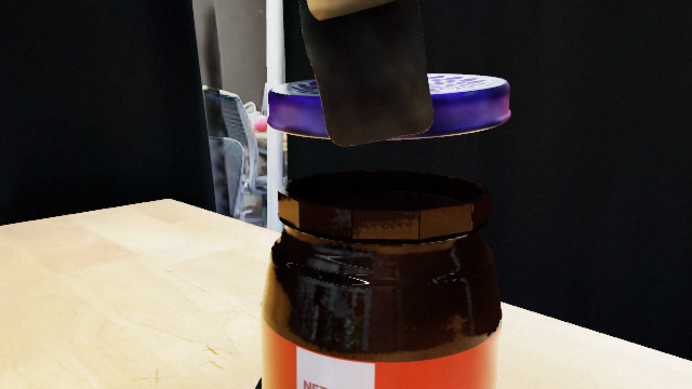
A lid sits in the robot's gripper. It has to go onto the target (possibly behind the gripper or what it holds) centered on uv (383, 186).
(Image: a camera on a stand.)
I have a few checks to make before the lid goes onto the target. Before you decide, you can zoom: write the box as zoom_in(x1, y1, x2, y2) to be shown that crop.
zoom_in(210, 0, 590, 380)
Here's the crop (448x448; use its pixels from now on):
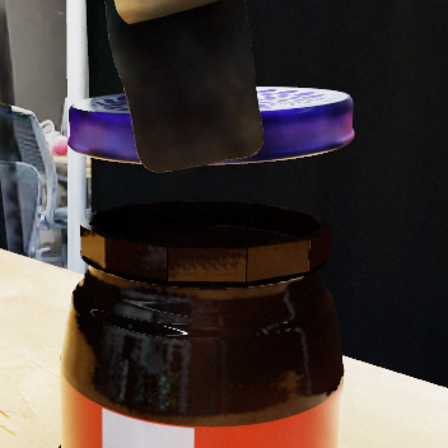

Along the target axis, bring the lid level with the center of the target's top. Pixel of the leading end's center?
(206, 219)

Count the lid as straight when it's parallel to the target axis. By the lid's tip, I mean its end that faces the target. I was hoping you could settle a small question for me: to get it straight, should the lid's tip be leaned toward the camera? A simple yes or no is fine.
Yes

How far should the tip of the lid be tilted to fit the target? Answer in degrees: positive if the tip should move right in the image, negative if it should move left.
-2°

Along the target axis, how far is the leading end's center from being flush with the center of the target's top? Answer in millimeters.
20.0 mm

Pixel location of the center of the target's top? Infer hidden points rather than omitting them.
(204, 219)

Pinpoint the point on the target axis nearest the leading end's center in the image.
(205, 137)

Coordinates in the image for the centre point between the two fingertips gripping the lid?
(215, 159)

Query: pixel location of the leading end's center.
(208, 137)
